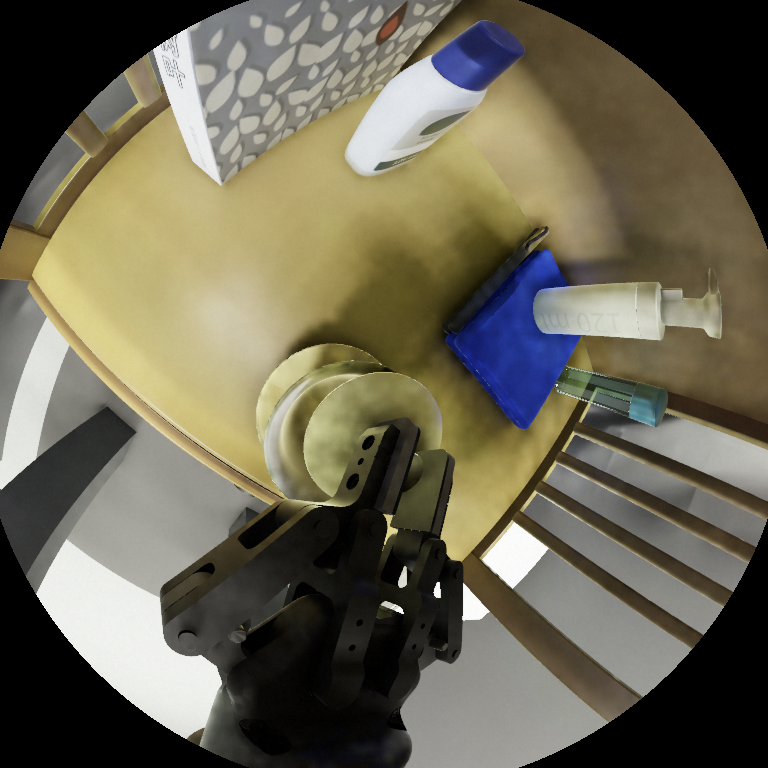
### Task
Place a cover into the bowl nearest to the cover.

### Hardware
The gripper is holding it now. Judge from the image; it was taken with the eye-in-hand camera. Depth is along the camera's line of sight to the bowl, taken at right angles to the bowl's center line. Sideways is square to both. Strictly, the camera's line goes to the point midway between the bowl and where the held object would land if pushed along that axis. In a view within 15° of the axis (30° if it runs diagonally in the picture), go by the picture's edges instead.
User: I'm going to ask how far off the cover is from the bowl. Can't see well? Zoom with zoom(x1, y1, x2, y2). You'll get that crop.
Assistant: zoom(170, 220, 490, 540)
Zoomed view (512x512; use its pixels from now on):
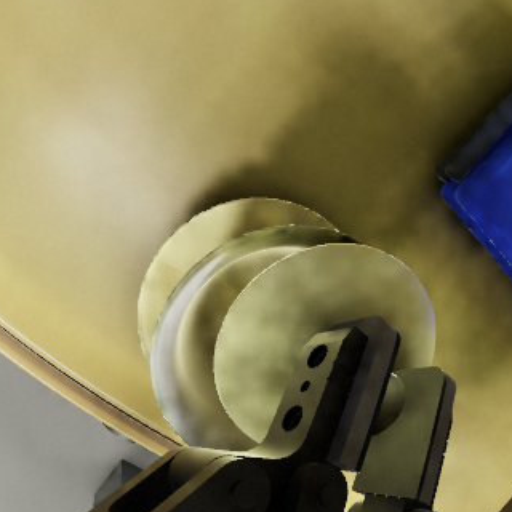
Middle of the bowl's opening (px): [289, 362]
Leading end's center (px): [332, 359]
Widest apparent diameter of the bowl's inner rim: 252 px
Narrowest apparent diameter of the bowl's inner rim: 220 px
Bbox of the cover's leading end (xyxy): [213, 242, 433, 453]
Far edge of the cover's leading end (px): [384, 426]
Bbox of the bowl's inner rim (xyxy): [157, 236, 402, 465]
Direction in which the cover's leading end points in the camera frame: [-0.36, -0.25, 0.90]
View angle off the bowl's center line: 30 deg
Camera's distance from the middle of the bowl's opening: 14.6 cm
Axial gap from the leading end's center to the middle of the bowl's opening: 6.6 mm
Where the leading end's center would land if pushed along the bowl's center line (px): [325, 350]

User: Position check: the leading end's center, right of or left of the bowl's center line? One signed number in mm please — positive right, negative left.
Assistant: 11.6

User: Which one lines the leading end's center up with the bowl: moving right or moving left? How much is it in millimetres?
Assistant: Left, 11.6 mm
